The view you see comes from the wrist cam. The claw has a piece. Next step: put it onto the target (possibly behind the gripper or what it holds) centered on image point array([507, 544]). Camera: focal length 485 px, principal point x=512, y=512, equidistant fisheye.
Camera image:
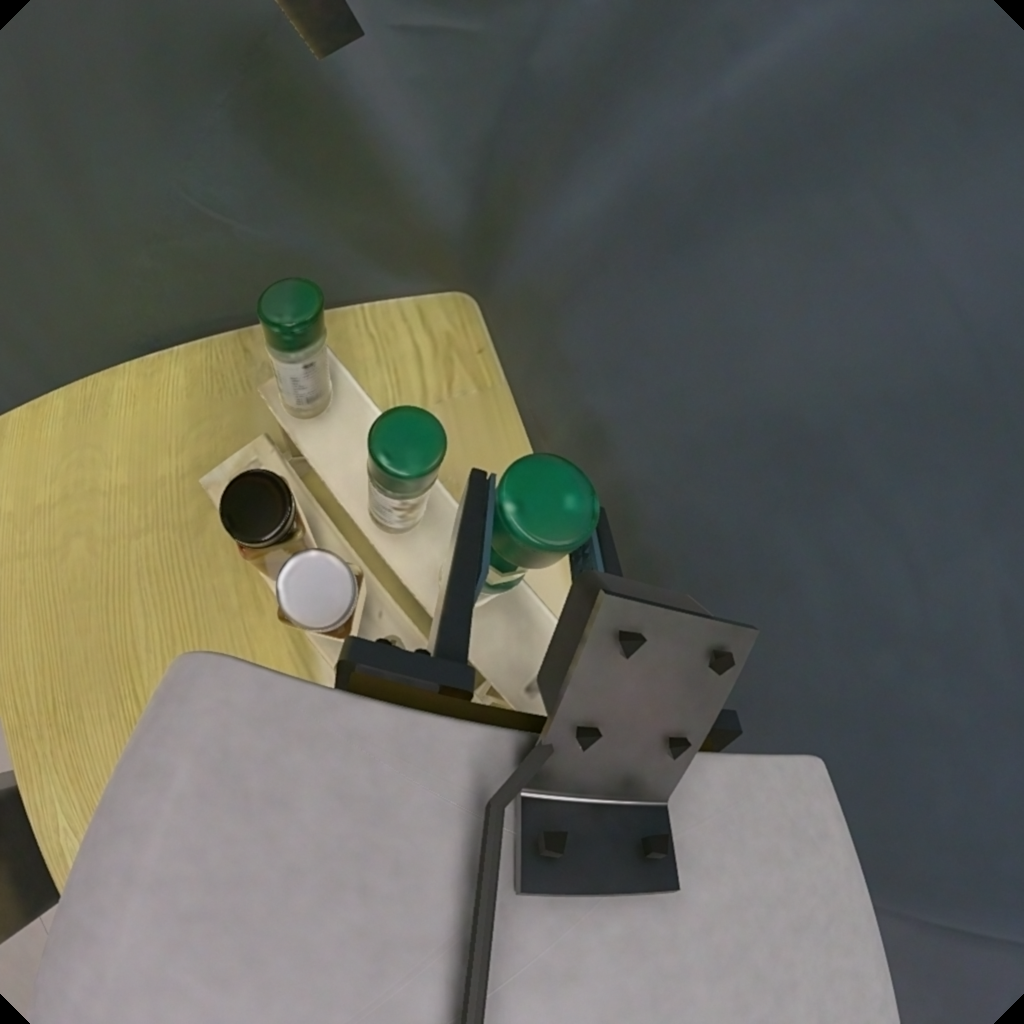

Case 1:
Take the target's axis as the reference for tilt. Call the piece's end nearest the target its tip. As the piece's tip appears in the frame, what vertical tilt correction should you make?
Tip tilted up
